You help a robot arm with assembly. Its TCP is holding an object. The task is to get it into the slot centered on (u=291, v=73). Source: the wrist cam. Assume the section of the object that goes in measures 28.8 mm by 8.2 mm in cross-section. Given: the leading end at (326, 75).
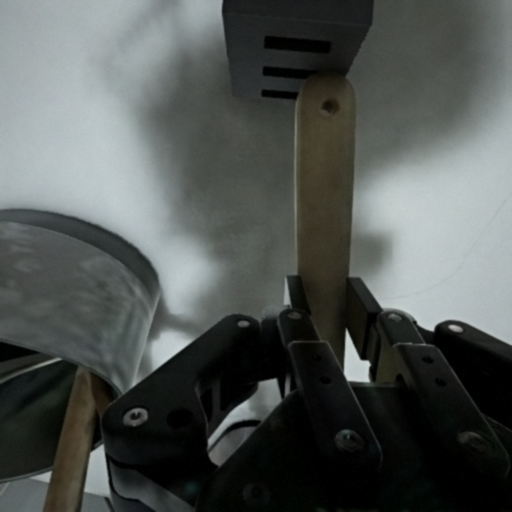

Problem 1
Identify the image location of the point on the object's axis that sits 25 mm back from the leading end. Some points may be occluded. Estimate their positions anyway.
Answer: (325, 124)
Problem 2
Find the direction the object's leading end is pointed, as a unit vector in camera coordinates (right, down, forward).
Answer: [0.03, -1.00, 0.05]
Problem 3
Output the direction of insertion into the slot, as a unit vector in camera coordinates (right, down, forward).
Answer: [0.08, -1.00, 0.02]
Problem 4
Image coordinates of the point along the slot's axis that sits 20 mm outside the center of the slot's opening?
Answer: (288, 112)
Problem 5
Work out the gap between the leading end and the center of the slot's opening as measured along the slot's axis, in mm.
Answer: 1.1
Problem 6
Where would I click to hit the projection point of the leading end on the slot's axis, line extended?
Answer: (291, 75)
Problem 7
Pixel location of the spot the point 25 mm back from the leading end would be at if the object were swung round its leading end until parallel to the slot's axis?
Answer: (322, 125)
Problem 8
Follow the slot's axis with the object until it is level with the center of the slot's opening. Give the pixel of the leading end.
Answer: (326, 73)
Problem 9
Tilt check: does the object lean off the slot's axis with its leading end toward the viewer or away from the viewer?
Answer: away
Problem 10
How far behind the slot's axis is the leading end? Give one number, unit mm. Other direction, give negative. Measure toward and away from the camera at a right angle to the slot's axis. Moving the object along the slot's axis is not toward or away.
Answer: -1.0
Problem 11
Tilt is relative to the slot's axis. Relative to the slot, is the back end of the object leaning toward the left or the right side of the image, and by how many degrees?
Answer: Toward the right side, 3.1 degrees
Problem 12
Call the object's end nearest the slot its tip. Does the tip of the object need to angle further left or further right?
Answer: Further right
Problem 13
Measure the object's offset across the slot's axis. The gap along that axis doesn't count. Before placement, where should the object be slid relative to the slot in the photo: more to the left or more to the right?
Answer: It should be slid more to the left.
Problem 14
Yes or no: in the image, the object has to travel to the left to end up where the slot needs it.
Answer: Yes
